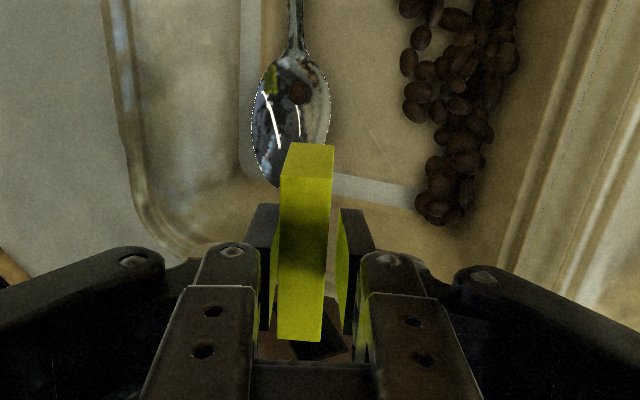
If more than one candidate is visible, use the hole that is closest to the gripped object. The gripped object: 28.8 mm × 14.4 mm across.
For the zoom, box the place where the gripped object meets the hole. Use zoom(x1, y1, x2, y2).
zoom(160, 10, 530, 380)
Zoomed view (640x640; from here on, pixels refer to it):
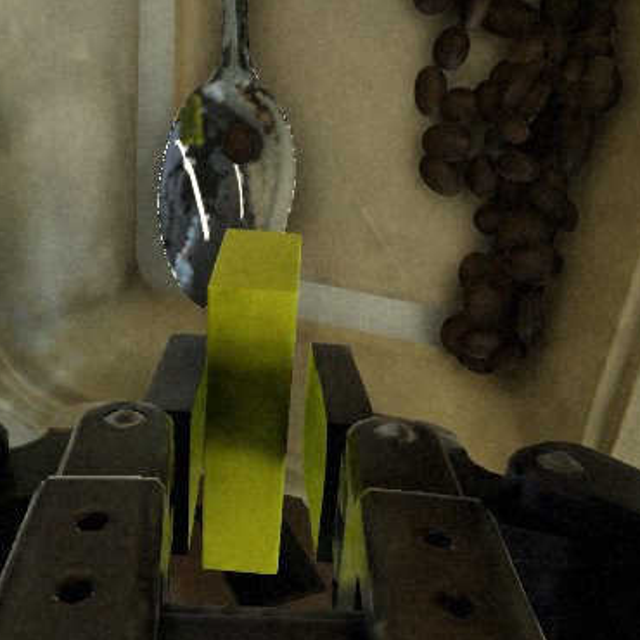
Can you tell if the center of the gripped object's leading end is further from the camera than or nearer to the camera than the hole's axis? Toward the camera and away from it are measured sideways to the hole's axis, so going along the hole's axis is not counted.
Nearer
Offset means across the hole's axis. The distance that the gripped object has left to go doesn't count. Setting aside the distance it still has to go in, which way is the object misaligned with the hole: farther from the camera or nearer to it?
Nearer
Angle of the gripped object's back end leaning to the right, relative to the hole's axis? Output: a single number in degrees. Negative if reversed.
0
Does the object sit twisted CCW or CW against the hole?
It sits twisted 26° CW.
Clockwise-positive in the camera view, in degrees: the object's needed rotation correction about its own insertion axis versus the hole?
-26°
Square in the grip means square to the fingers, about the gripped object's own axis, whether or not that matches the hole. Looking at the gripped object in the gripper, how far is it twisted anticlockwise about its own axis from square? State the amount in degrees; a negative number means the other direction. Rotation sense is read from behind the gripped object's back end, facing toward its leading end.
-3
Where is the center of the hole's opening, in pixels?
[255, 546]
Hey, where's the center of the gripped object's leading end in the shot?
[245, 522]
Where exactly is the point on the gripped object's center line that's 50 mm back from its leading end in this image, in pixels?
[256, 301]
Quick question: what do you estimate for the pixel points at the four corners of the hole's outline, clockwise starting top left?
[195, 511], [265, 494], [322, 586], [243, 609]
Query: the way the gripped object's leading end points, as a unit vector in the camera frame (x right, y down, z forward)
[-0.06, 0.90, 0.44]
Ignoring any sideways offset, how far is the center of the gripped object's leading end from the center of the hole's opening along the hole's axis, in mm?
20.1 mm
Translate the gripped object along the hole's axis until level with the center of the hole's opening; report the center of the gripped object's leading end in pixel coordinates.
[242, 593]
